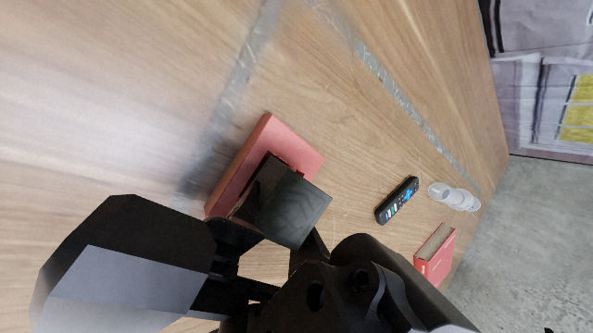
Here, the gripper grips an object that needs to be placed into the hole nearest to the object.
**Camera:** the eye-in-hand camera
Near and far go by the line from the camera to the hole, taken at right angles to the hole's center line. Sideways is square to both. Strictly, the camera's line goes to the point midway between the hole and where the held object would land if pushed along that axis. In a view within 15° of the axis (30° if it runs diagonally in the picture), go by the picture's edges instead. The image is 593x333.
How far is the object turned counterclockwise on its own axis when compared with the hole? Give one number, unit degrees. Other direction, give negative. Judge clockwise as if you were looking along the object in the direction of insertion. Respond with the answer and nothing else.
-1.9
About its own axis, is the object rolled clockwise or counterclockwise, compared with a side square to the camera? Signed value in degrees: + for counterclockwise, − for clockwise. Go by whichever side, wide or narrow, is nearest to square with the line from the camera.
+18.2
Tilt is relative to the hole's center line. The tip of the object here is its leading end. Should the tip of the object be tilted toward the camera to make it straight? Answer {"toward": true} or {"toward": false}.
{"toward": true}
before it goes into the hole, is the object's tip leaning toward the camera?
no
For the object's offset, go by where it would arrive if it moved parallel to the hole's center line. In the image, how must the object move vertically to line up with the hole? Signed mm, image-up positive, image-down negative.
+2.3 mm
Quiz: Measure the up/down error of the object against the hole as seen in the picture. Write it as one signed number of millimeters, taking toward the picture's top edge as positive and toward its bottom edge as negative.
-2.3 mm
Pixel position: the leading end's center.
[274, 190]
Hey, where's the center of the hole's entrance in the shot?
[273, 186]
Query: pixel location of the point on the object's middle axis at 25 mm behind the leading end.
[282, 199]
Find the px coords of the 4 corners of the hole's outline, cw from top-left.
[268, 149], [304, 174], [278, 218], [235, 201]
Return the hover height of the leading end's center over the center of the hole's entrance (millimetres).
7.7
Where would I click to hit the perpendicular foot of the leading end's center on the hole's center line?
[276, 188]
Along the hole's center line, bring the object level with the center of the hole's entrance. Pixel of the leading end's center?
[271, 187]
